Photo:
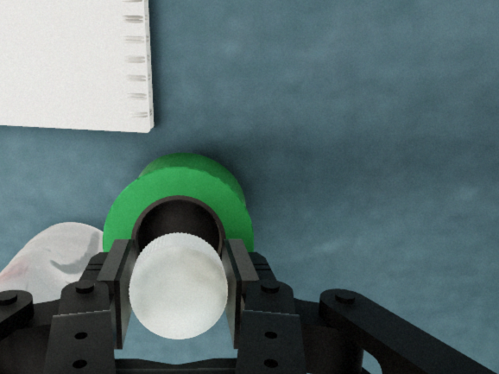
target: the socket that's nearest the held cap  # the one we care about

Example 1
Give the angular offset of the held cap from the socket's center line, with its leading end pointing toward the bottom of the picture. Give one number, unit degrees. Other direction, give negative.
-4.7
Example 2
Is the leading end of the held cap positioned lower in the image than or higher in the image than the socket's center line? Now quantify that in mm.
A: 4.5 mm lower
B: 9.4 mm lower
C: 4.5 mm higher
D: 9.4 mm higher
B
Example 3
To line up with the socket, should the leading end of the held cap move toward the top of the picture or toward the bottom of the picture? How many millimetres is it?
up, 9.4 mm
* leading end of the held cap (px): (178, 276)
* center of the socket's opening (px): (178, 242)
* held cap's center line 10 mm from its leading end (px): (178, 285)
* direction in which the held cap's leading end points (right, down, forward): [-0.02, -0.15, 0.99]
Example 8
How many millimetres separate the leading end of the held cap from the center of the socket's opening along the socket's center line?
Hard to tell from nearly end-on: about 3 to 21 mm. A look from the side would settle it.
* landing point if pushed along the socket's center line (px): (179, 266)
